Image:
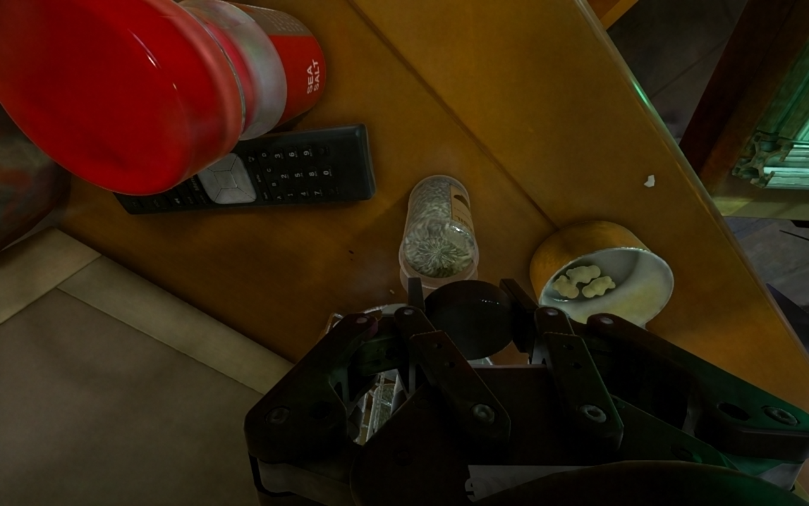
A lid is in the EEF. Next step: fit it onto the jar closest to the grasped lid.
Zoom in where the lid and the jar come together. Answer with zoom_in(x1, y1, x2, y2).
zoom_in(330, 150, 570, 390)
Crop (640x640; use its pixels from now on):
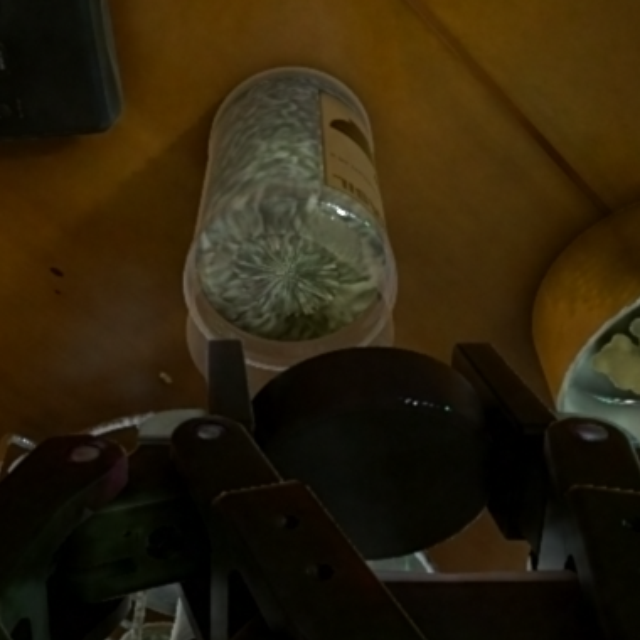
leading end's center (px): (359, 433)
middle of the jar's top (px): (289, 293)
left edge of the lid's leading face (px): (239, 443)
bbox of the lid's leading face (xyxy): [239, 345, 481, 508]
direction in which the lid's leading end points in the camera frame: [0.01, -0.61, 0.79]
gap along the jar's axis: 2.7 cm
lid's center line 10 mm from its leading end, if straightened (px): (363, 474)
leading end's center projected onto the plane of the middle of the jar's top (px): (350, 341)
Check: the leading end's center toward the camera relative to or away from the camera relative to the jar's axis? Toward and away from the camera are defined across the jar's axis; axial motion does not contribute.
away
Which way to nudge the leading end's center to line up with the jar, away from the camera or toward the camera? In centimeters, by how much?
1.3 cm toward
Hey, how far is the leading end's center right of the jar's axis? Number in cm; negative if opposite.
+1.2
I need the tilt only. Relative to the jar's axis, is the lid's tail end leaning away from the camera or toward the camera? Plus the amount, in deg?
4° away
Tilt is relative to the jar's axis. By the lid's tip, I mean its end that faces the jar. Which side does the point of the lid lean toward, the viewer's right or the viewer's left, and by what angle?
The viewer's left, 4°
